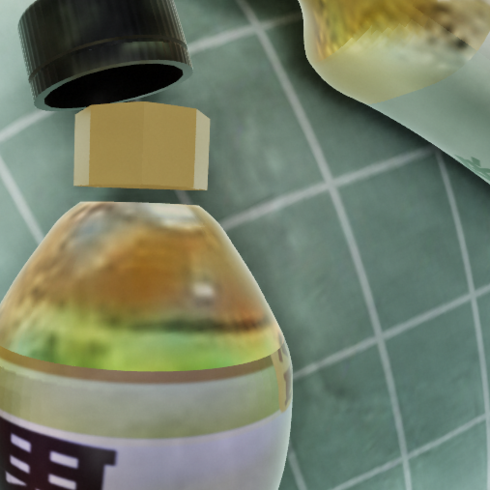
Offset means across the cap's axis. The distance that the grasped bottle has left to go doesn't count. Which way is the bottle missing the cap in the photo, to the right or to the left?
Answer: It's missing it to the right.
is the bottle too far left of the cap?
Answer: no
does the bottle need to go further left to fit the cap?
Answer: yes
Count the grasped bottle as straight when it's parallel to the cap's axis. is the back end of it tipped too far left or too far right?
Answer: left
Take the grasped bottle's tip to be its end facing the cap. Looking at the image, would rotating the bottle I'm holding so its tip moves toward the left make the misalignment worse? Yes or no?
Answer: No
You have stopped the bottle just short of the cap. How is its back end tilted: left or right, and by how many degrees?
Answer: Left, 14°
